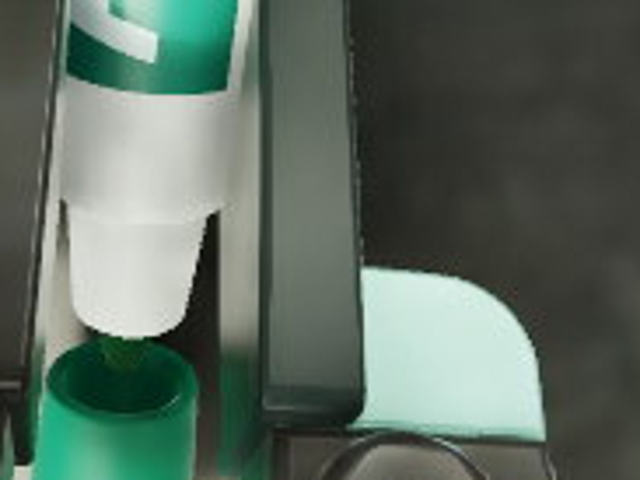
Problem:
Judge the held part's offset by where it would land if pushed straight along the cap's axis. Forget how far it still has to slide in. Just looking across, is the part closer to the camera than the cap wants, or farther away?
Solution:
closer
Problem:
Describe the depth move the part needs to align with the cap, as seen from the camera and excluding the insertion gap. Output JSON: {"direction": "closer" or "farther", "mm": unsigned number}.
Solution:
{"direction": "farther", "mm": 1.5}
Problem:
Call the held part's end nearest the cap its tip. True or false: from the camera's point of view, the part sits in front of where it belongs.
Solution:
True
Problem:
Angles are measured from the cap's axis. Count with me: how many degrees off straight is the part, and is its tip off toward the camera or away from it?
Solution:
5 degrees, away from the camera.
